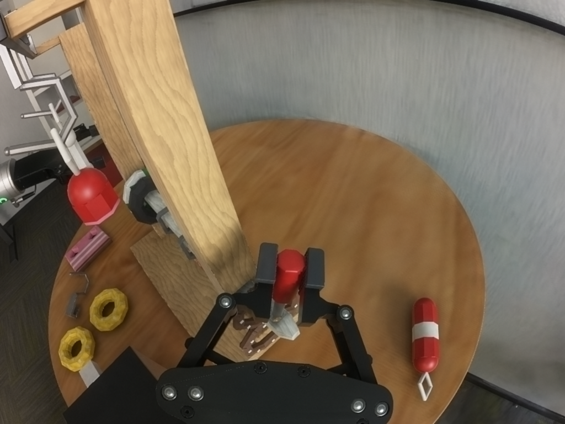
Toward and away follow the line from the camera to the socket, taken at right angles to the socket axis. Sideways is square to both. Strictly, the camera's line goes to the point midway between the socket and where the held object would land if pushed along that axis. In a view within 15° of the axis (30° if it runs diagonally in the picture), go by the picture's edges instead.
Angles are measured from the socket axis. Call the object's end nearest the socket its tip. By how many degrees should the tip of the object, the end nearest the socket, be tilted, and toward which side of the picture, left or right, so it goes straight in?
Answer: 16° to the right
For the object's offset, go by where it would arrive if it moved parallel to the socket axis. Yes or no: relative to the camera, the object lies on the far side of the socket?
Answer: No
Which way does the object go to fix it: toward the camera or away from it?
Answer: Away from the camera, 1.2 mm.
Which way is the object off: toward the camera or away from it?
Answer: Toward the camera, 1.2 mm.
